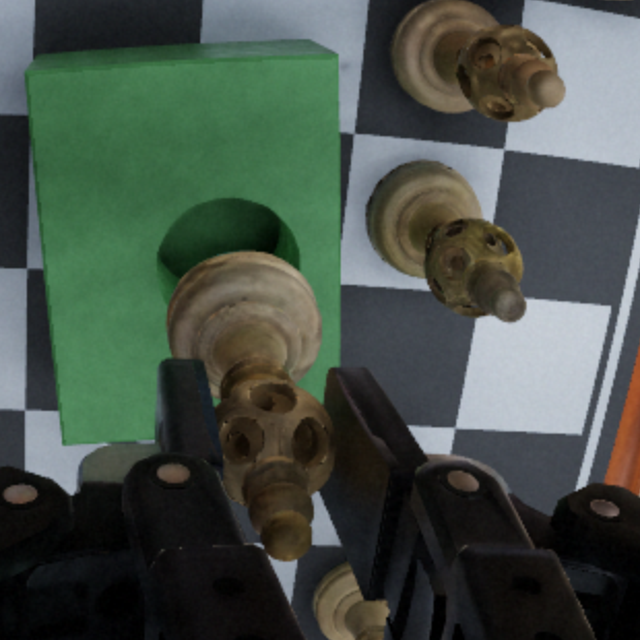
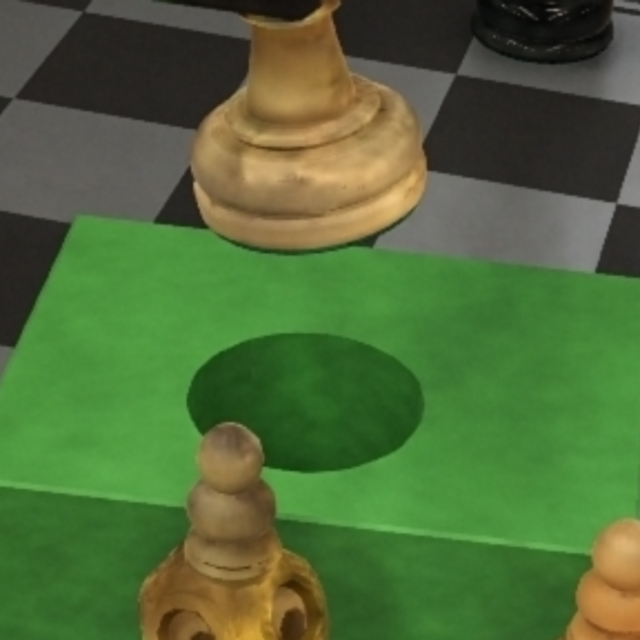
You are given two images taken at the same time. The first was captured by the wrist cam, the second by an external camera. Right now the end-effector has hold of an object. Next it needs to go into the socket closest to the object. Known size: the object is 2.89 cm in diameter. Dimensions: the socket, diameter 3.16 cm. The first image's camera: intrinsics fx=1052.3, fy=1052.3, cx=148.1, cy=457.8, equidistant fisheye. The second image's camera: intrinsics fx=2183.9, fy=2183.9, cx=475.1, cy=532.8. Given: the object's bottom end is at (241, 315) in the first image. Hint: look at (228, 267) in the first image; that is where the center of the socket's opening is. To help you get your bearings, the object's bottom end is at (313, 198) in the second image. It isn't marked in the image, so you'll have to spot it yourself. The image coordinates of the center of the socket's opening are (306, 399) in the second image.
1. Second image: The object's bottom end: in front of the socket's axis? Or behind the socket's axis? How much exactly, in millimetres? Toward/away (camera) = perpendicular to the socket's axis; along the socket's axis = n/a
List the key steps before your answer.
The second image: leading end at (313, 198), socket at (306, 399)
The first image: leading end at (241, 315), socket at (228, 267)
Let g be the gap along the axis, d the offset away from the second image's camera, and s the offset to the right in the second image
s ≈ 0.1 mm
In the second image it looks 25.1 mm out along the axis: 0.81 g + 0.59 d = 25.1
In the first image it looks -0.5 mm across the axis (right is positive): -0.99 d + 0.12 s = -0.5
Solving: g = 30.6 mm, d = 0.5 mm
Final answer: behind, 0.5 mm
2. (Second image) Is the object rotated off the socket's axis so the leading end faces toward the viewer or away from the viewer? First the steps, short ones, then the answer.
Leading end at (313, 198)
20 mm back along its center line: (293, 50)
If it were straight, that would be at (317, 53)
The difference has a component of 2.8 px away from the viewer
At about 3.9 px/mm, that's 2.8 / 3.9 = 0.7 mm
Its back end leans asin(0.7 / 20) = 2° that way, so its leading end points toward the viewer
Final answer: toward
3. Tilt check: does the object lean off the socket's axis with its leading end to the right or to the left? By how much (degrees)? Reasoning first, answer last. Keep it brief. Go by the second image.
Leading end at (313, 198)
20 mm back along its center line: (293, 50)
If it were straight, that would be at (317, 53)
The difference has a component of 24.0 px to the left
At about 8.41 px/mm, that's 24.0 / 8.41 = 2.9 mm
Its back end leans asin(2.9 / 20) = 8° that way, so its leading end points to the right
Final answer: right, 8°
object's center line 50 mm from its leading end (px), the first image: (270, 474)
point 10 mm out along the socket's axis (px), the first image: (233, 282)
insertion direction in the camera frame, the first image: [-0.02, -0.47, 0.88]
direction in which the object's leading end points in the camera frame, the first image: [-0.02, -0.59, 0.81]
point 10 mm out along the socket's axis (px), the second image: (308, 337)
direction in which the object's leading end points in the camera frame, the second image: [0.07, 0.79, 0.61]
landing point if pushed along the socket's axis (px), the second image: (307, 397)
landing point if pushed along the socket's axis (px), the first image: (226, 267)
